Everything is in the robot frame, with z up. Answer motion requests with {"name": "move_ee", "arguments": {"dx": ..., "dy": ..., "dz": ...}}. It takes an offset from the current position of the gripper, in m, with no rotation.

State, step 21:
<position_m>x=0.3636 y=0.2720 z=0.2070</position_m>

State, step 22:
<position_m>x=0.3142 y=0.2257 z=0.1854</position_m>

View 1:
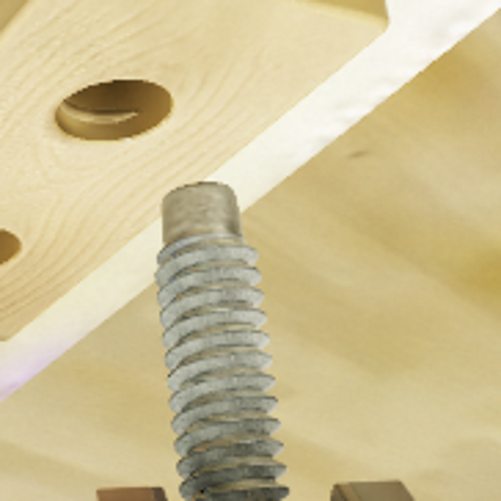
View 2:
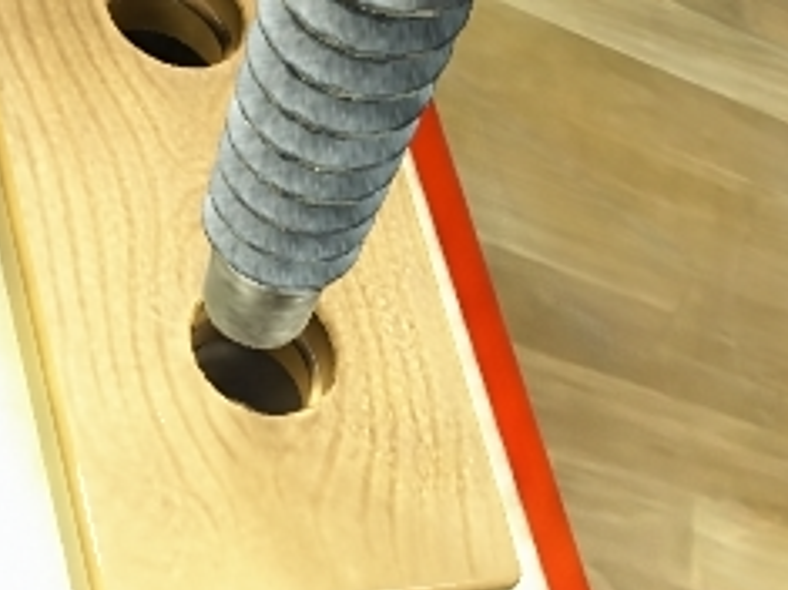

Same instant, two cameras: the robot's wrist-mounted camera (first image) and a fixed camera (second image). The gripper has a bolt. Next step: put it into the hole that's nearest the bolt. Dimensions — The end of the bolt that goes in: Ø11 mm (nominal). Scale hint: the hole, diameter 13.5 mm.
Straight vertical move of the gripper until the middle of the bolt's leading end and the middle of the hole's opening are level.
{"name": "move_ee", "arguments": {"dx": 0.0000, "dy": 0.0000, "dz": -0.0124}}
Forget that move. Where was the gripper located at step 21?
x=0.3636 y=0.2720 z=0.2070
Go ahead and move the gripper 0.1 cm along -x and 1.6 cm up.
{"name": "move_ee", "arguments": {"dx": -0.0010, "dy": 0.0000, "dz": 0.0160}}
